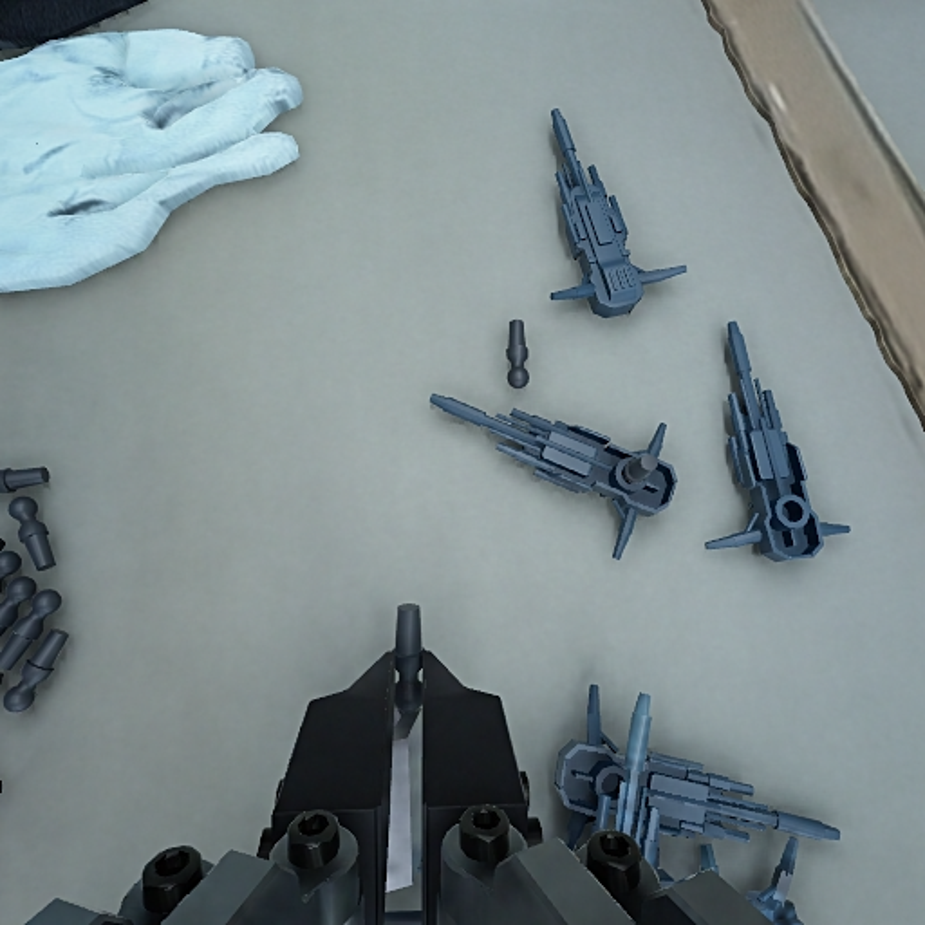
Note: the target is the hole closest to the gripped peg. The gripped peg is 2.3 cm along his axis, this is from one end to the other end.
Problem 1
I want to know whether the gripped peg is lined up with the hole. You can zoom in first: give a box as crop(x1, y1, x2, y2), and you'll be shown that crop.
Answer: crop(300, 530, 560, 790)
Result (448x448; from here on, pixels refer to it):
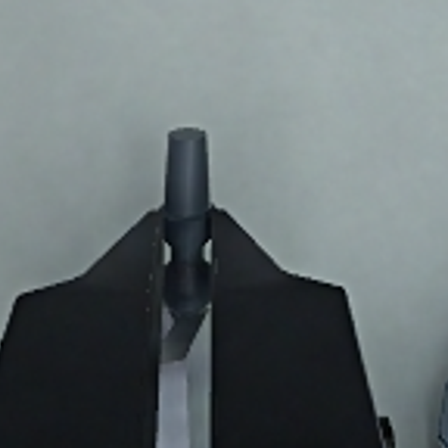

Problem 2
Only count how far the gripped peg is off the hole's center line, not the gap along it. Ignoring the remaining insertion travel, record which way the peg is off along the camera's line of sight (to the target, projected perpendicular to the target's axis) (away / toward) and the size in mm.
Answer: Away, 1.6 mm

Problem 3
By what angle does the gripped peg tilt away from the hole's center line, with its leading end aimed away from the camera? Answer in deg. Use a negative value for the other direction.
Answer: -1.6

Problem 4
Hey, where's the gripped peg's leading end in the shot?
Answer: (187, 312)

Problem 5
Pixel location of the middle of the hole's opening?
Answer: (120, 325)

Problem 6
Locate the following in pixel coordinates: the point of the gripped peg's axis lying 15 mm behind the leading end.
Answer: (187, 196)

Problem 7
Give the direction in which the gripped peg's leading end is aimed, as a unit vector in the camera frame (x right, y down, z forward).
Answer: [-0.01, 0.99, 0.11]

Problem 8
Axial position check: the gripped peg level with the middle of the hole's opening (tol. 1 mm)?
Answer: yes

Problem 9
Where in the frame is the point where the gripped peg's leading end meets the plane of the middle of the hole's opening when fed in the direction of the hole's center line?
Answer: (187, 312)

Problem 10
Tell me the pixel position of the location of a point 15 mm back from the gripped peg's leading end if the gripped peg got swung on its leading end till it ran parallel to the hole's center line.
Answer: (184, 198)

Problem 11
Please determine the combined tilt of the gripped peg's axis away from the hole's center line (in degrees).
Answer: 2.3
